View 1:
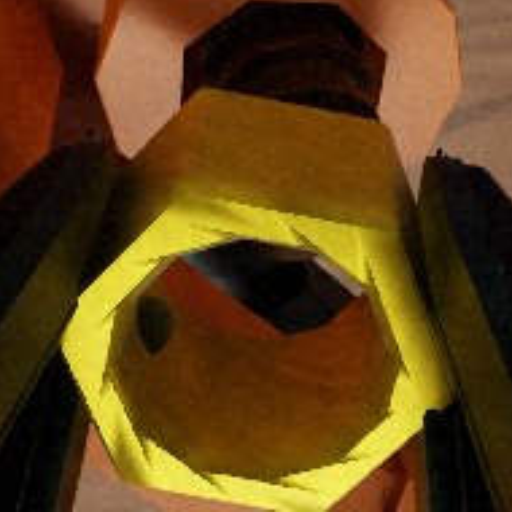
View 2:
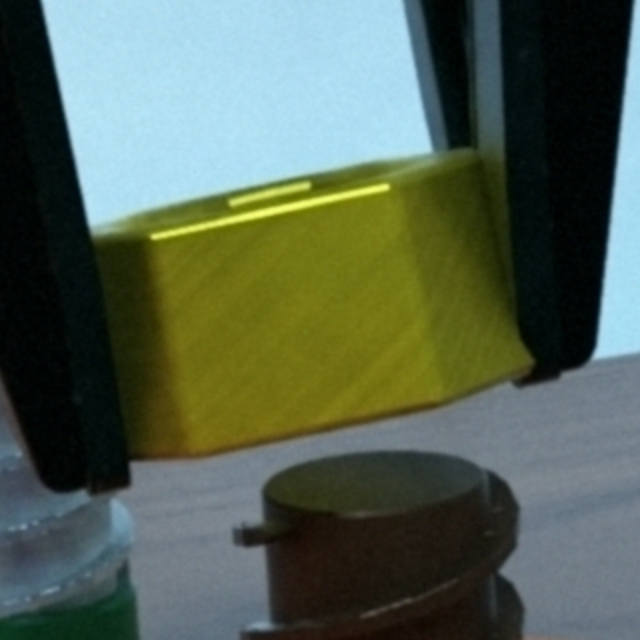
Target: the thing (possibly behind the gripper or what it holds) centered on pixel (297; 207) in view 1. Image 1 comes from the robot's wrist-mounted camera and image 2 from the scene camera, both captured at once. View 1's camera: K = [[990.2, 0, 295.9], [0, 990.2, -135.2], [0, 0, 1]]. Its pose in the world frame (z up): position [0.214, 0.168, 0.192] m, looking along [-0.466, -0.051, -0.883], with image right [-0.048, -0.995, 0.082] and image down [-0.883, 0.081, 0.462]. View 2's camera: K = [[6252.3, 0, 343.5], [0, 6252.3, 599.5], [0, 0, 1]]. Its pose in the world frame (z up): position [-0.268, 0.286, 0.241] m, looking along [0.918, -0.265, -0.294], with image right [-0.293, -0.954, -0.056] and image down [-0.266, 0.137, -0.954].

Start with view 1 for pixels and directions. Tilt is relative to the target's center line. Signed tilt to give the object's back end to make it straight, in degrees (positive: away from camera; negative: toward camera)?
+12.4°
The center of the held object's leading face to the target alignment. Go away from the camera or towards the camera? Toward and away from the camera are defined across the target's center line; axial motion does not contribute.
away
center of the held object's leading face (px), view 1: (263, 237)
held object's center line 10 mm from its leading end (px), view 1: (257, 310)
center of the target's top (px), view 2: (374, 479)
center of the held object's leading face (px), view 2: (315, 416)
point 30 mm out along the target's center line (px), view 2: (350, 61)
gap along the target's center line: 5 mm
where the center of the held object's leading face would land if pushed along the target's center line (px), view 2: (319, 481)
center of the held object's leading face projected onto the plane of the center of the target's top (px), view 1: (261, 199)
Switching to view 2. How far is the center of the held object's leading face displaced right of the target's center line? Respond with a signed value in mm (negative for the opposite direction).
-4
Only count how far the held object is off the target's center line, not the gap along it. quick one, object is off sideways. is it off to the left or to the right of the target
to the left
